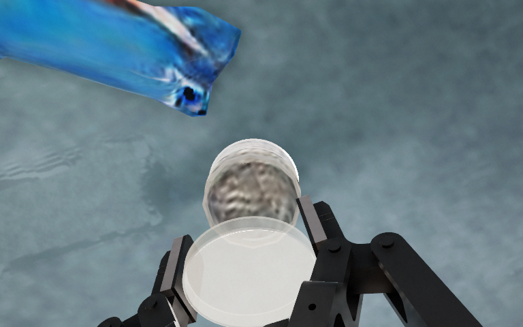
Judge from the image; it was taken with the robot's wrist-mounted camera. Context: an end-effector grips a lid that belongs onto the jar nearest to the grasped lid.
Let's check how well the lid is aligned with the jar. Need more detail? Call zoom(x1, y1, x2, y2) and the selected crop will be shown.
zoom(90, 67, 350, 327)
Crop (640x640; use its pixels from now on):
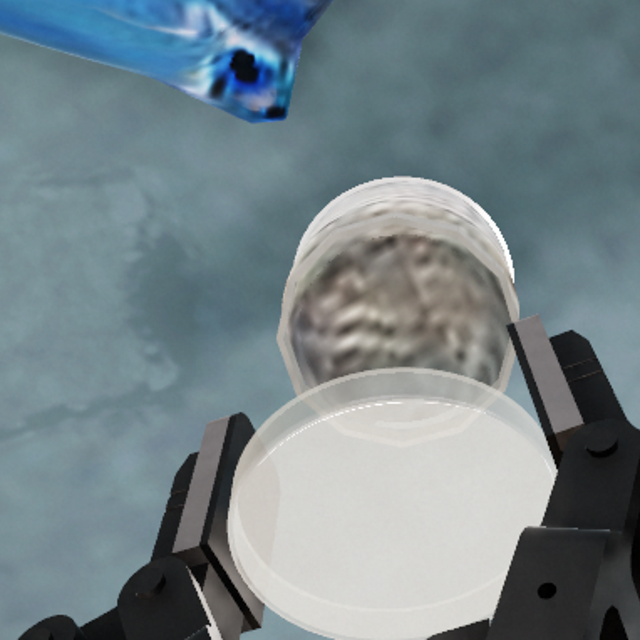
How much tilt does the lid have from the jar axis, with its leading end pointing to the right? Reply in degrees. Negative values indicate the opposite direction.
-6
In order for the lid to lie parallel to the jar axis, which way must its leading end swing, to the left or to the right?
Right
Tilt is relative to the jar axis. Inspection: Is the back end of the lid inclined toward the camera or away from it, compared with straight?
The back end is inclined 13° away from the camera.
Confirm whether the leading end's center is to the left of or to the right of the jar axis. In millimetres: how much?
Right, 1.8 mm
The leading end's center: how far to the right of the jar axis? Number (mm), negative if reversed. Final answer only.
1.8
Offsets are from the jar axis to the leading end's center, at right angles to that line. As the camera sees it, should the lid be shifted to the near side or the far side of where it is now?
the near side
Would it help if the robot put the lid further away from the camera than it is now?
No
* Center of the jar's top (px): (398, 335)
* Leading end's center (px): (396, 500)
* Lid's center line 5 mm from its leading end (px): (398, 520)
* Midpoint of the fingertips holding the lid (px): (388, 407)
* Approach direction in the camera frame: [0.01, -0.26, 0.97]
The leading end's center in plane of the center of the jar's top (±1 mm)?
No
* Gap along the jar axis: 36.9 mm
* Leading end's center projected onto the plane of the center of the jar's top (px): (402, 410)
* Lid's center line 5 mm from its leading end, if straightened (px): (396, 515)
